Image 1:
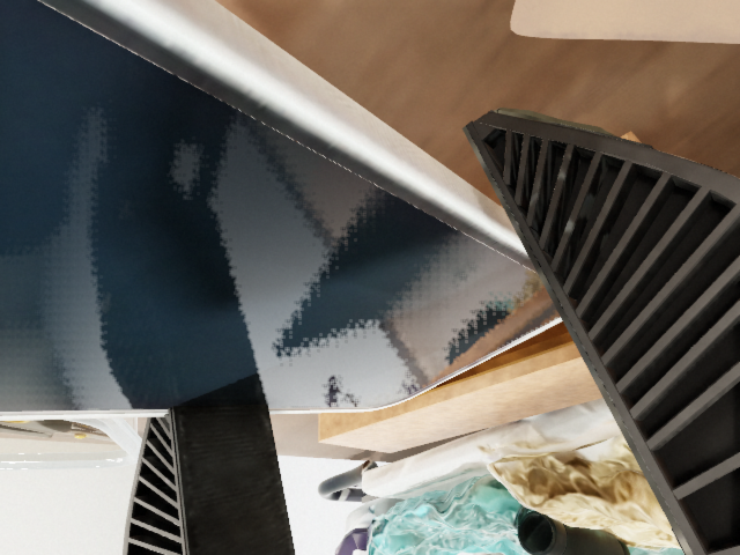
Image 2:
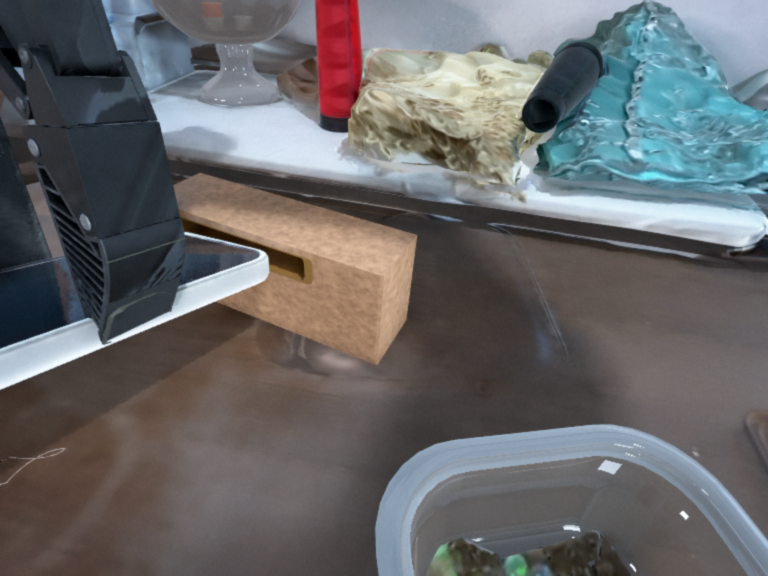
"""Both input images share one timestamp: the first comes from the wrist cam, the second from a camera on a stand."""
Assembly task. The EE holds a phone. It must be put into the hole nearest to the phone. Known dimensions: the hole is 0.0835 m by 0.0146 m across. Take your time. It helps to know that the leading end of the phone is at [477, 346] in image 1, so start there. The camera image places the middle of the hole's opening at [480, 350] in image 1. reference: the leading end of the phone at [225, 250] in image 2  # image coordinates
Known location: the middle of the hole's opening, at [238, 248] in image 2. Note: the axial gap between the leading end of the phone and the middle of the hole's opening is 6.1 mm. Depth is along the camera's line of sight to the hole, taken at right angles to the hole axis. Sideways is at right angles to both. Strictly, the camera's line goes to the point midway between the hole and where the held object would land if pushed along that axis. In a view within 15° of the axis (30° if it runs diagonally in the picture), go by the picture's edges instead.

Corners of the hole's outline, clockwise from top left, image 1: [388, 365], [597, 280], [611, 327], [390, 403]
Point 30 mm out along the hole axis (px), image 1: [417, 326]
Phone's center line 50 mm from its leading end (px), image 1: [383, 328]
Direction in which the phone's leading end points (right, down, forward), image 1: [0.60, 0.19, 0.78]
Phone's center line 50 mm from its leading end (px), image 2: [132, 278]
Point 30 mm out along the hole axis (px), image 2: [197, 277]
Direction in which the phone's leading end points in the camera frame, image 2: [0.52, -0.32, 0.79]
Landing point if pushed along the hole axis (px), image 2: [233, 244]
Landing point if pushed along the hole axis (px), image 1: [488, 350]

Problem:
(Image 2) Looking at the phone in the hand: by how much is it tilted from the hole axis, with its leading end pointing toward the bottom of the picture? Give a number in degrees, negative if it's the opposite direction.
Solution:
14

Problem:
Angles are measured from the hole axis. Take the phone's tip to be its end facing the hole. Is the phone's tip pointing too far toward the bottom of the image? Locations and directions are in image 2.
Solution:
Yes

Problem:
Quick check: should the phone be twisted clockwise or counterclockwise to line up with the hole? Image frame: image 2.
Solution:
clockwise

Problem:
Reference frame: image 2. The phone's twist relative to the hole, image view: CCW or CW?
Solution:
CCW

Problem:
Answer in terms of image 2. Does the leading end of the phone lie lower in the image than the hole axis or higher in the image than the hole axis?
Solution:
Higher

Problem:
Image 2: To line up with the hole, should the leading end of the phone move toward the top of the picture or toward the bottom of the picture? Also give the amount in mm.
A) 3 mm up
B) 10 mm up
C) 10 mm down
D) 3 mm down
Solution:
D

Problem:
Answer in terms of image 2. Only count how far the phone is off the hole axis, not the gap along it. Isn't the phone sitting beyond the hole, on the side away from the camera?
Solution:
Yes
